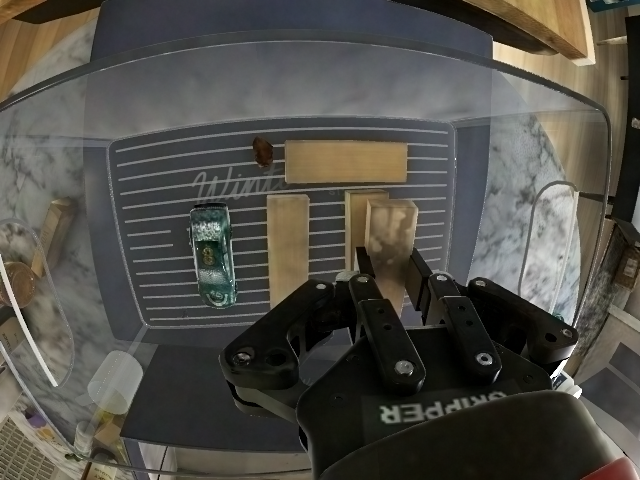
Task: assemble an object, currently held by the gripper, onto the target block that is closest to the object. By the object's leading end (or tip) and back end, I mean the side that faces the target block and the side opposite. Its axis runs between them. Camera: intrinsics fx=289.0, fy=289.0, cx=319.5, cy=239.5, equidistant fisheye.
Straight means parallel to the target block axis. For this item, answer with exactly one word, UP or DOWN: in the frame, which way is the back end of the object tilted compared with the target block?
DOWN
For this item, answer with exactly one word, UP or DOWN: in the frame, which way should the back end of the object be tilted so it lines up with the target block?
UP
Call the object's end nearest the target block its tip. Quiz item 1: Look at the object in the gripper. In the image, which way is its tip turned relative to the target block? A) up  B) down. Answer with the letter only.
A
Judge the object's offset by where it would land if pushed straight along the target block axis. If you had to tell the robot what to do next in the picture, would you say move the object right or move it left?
I'd say move it left.
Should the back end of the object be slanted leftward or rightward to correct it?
It should be slanted rightward.
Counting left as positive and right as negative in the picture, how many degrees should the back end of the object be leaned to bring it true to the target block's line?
-10°
